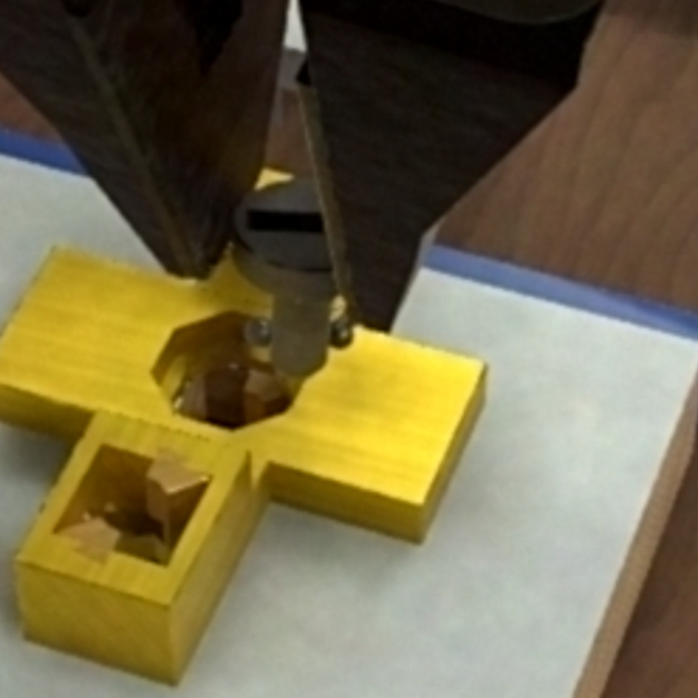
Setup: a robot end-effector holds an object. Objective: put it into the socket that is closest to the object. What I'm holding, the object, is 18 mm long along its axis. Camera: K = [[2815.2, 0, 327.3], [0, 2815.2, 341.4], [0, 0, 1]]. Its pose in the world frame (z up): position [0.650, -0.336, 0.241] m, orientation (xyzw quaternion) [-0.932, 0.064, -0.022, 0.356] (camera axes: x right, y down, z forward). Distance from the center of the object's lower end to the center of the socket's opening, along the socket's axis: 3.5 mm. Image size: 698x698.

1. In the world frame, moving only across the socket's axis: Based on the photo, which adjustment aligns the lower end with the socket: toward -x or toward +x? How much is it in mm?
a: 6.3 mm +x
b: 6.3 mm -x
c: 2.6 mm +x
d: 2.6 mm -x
b
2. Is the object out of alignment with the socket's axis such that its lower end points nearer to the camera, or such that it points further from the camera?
nearer
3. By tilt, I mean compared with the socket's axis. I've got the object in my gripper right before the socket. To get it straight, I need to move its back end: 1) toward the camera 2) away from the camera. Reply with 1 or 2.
1
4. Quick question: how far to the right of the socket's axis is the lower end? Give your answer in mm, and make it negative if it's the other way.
6.7
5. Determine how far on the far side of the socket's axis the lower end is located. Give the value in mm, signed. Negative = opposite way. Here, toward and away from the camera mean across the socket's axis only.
-3.0
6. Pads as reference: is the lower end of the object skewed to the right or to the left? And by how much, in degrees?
right, 3 degrees
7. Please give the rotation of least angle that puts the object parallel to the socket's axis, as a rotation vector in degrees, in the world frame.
[7, -5, 0]
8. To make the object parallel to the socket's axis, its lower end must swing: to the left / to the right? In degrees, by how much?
right, 4 degrees
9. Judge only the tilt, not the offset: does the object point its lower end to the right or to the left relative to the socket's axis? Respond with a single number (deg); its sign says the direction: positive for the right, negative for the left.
-4
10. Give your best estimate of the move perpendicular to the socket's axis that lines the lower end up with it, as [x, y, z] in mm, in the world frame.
[-6.3, 3.6, 0.0]
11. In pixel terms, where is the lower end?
[297, 367]
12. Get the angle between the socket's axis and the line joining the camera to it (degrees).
41 degrees
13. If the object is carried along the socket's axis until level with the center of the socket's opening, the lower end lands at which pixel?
[298, 390]
